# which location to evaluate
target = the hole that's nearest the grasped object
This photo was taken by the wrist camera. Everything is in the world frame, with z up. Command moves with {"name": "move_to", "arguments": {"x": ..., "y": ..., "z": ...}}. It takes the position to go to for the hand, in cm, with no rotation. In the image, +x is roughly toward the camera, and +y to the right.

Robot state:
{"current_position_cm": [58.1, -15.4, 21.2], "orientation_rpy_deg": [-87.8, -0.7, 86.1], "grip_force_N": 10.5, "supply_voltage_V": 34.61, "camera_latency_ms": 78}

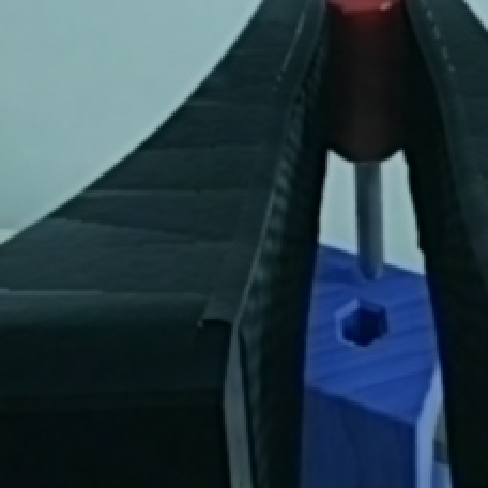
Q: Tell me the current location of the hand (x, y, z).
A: [58.1, -15.4, 21.2]
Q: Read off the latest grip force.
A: 10.5 N
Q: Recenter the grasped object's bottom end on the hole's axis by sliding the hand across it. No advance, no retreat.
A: {"name": "move_to", "arguments": {"x": 58.7, "y": -15.6, "z": 21.2}}
